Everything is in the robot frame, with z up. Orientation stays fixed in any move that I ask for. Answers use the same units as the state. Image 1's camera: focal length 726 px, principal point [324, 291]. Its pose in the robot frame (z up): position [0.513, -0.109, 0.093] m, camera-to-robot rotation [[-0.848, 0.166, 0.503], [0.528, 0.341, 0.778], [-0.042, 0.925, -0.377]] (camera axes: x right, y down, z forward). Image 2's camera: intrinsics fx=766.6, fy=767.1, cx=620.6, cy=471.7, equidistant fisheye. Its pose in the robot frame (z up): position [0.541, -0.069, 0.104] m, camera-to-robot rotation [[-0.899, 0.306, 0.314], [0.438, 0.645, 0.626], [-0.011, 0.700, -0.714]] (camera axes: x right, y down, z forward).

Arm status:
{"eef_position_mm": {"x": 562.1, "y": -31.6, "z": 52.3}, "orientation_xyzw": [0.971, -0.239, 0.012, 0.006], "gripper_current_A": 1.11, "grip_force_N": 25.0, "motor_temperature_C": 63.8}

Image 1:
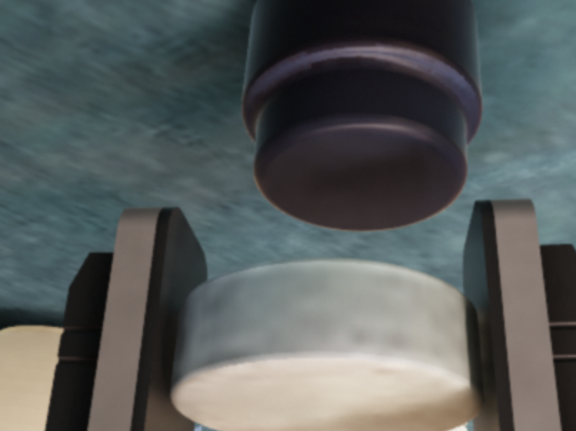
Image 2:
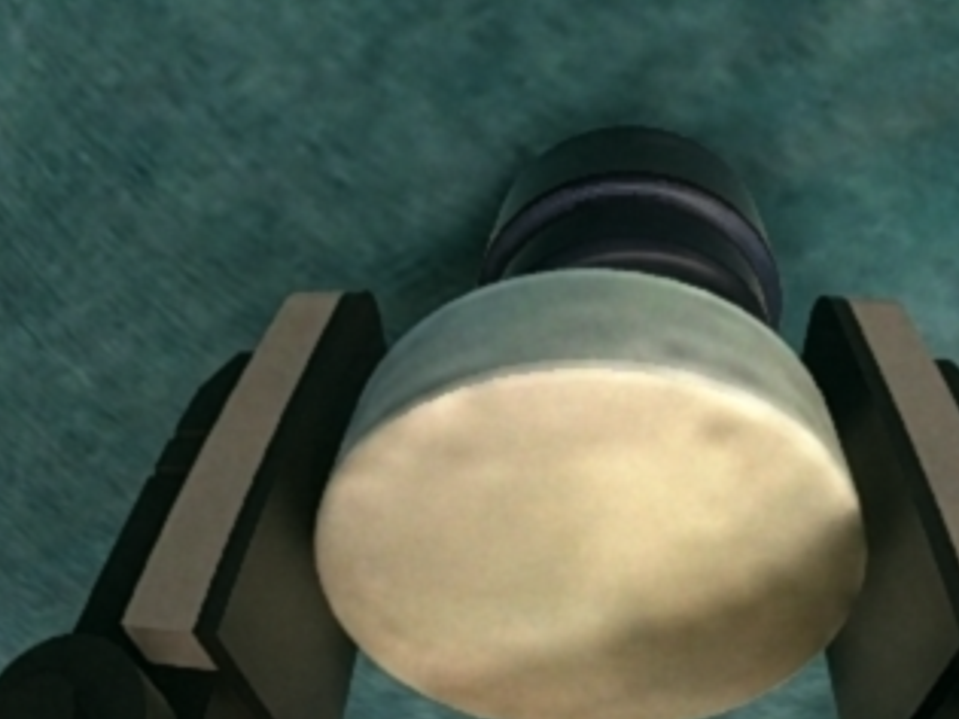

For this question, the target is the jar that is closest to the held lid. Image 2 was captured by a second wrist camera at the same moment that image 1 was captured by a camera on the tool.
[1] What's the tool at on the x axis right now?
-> 562.1

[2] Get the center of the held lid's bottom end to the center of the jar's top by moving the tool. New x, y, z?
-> {"x": 563.3, "y": -22.3, "z": 25.9}
